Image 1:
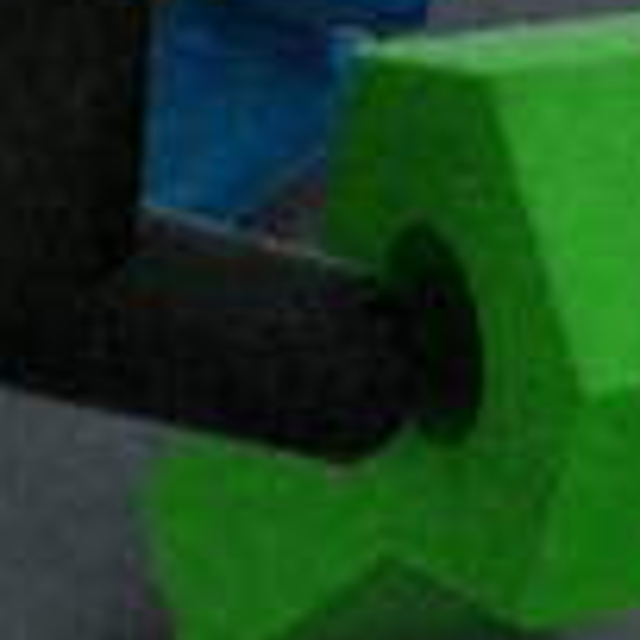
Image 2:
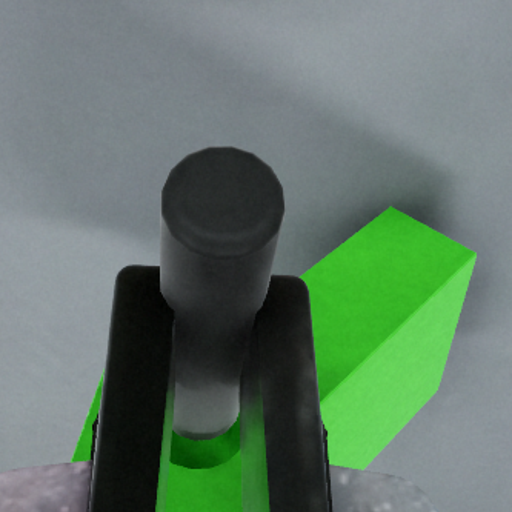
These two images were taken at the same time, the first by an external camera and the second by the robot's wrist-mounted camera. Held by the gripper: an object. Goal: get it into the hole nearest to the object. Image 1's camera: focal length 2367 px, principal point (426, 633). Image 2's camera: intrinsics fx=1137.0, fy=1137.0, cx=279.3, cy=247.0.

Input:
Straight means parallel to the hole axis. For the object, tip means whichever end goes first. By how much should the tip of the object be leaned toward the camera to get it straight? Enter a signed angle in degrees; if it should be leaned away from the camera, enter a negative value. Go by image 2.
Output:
25°
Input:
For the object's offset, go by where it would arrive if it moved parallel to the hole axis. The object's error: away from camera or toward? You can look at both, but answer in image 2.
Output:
Away from the camera.
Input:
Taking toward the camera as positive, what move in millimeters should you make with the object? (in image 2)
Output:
2.2 mm
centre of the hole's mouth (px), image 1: (430, 335)
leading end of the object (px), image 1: (377, 374)
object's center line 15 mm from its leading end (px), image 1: (172, 321)
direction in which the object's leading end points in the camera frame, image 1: [0.77, 0.13, 0.62]
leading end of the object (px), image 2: (199, 404)
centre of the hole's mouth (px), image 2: (197, 431)
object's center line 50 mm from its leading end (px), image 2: (215, 269)
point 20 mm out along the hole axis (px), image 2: (205, 335)
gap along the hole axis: 3.3 mm
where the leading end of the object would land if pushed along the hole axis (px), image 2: (198, 419)
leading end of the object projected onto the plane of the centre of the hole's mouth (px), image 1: (426, 365)
